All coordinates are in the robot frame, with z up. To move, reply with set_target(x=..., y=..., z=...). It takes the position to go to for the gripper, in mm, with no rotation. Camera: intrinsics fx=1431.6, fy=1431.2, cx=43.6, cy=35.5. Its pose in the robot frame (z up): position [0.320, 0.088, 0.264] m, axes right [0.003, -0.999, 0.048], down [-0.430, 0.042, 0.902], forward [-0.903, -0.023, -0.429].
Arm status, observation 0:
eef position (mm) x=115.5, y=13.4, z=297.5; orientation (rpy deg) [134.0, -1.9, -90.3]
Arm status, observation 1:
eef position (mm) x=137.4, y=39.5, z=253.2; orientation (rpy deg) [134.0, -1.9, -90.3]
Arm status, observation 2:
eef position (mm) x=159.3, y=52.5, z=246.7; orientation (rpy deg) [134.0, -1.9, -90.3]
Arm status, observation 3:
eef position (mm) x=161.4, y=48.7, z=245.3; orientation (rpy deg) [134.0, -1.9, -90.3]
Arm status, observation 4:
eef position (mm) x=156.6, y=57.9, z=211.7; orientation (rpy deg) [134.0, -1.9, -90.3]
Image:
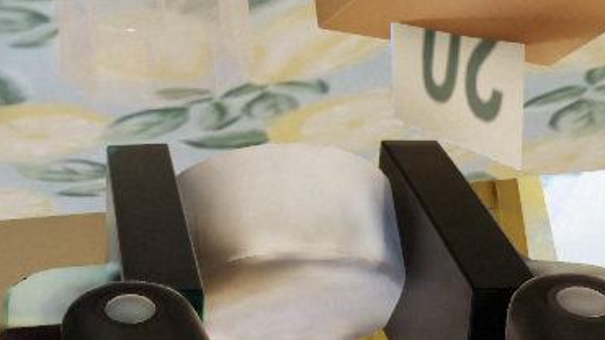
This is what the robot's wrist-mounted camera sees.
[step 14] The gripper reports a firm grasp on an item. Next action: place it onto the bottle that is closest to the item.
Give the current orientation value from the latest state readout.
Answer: [134.0, -1.9, -90.3]
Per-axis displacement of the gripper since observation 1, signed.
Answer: x=19.2, y=18.4, z=-41.5
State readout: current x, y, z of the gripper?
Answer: x=156.6, y=57.9, z=211.7
